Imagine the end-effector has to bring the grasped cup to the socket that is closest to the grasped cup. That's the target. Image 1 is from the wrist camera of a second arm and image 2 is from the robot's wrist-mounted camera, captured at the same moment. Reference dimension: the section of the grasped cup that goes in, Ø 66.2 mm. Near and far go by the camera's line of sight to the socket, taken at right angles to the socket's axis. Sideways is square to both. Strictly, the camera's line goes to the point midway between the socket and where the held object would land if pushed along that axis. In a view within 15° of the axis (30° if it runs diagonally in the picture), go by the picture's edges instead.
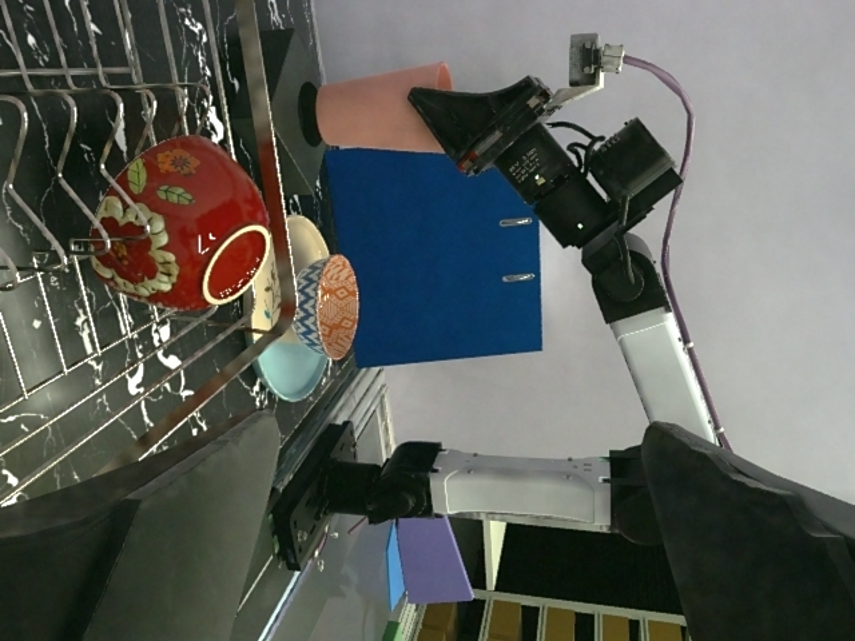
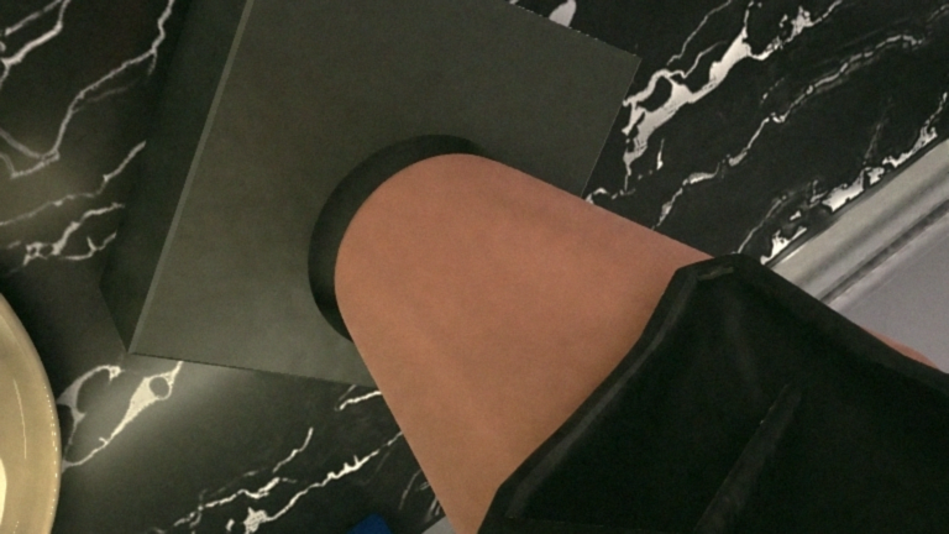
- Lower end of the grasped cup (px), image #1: [326, 115]
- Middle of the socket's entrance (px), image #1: [311, 115]
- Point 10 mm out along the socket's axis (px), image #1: [320, 114]
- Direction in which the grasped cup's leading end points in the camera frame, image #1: [-0.97, -0.03, 0.24]
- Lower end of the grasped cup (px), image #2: [440, 260]
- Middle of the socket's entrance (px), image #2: [420, 247]
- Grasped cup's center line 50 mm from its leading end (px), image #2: [535, 350]
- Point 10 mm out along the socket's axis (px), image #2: [435, 261]
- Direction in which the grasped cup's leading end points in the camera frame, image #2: [-0.46, -0.42, 0.78]
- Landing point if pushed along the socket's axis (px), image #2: [408, 231]
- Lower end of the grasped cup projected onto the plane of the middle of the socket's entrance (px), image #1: [309, 116]
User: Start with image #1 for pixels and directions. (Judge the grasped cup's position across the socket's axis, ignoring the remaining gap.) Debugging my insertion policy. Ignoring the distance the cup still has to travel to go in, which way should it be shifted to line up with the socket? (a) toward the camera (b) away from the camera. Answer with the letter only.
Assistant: b
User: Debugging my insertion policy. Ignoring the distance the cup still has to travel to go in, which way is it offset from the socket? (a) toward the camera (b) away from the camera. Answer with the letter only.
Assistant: a
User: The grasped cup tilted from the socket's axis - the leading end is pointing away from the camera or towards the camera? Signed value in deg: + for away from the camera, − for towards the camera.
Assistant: 0
